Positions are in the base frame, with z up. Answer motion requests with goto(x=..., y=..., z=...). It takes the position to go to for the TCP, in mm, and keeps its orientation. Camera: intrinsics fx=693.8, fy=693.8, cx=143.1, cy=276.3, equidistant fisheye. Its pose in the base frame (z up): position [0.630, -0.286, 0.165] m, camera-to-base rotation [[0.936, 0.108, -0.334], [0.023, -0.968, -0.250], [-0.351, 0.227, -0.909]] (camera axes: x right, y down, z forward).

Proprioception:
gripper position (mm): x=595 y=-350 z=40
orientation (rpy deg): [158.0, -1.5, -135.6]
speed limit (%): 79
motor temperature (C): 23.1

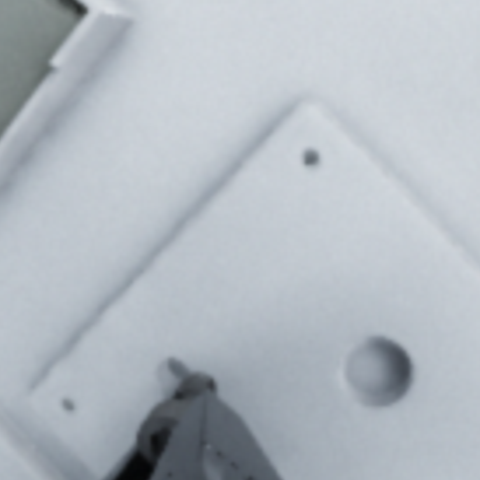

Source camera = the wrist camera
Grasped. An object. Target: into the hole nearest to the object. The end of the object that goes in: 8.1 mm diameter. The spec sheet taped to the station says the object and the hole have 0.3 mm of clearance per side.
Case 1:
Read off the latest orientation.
[158.0, -1.5, -135.6]
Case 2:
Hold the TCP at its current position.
goto(x=595, y=-350, z=40)
